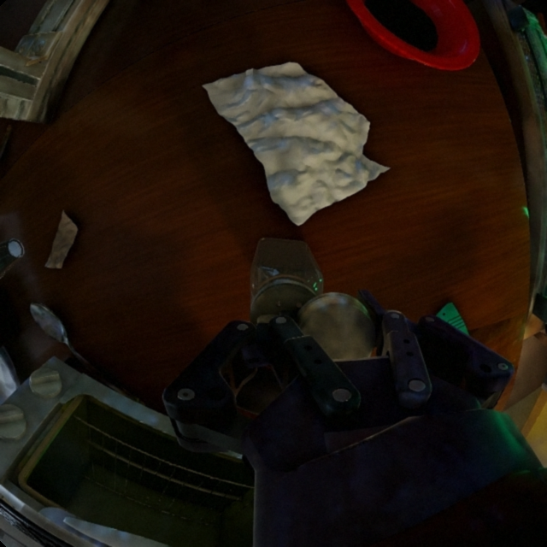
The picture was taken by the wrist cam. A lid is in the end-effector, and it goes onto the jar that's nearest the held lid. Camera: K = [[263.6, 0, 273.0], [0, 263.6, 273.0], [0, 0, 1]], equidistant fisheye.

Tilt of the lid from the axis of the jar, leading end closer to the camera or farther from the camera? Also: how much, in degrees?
farther, 2 deg

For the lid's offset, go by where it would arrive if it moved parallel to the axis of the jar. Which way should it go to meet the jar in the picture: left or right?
Left

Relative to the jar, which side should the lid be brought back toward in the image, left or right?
Left

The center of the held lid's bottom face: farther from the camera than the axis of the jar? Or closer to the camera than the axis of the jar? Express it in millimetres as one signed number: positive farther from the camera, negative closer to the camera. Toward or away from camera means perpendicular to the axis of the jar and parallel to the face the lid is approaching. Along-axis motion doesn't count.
13.9

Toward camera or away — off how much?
13.9 mm away from the camera.
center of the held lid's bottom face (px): x=333, y=332
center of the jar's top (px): x=287, y=321
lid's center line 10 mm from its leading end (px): x=337, y=341
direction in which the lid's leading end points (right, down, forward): [0.00, -0.26, 0.96]
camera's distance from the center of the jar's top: 14.2 cm
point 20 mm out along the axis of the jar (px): x=290, y=340
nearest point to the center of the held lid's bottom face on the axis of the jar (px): x=288, y=323
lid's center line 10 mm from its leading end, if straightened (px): x=337, y=341
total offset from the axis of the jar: 25.9 mm
